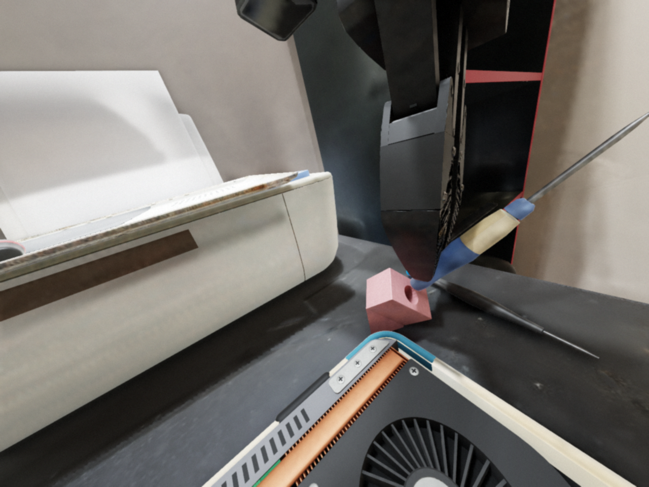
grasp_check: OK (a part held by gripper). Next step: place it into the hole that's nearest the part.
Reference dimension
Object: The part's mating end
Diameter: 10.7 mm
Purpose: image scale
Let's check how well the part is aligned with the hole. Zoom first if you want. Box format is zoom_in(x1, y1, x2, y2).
zoom_in(380, 230, 480, 330)
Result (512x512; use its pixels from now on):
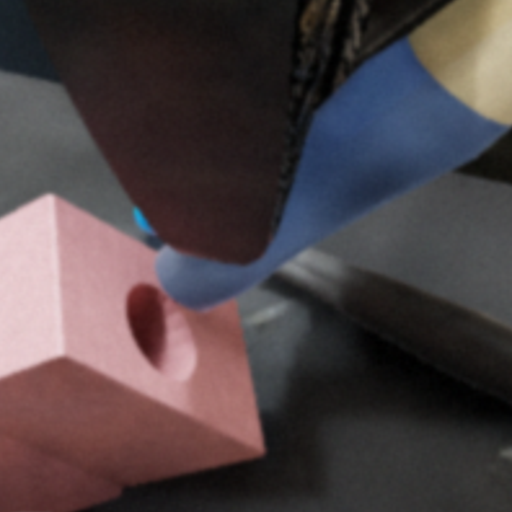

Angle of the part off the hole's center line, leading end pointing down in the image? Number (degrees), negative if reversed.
+12

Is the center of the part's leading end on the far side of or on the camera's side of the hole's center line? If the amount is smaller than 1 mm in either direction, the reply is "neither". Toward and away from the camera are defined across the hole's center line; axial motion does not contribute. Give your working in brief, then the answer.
Leading end at (173, 288), hole at (161, 330)
Gap along the axis ≈ 1.6 mm
Pushed straight in, it lands at (163, 292)
Its miss has a component of 19.3 px away from the camera
Scale that way ≈ 4.1 px/mm
Offset = 19.3 / 4.1 = 4.7 mm
So: Far side

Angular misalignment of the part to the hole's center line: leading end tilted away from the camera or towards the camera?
Away

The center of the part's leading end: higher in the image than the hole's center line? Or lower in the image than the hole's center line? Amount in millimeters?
Higher, 4.4 mm

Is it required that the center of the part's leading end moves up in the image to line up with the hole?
No

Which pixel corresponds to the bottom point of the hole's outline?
(185, 379)

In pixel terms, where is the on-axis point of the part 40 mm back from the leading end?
(428, 101)

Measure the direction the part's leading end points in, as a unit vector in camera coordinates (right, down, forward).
[-0.40, 0.65, 0.64]

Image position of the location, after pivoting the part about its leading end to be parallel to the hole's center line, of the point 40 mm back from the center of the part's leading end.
(489, 166)

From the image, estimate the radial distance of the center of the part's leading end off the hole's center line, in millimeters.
6.4 mm
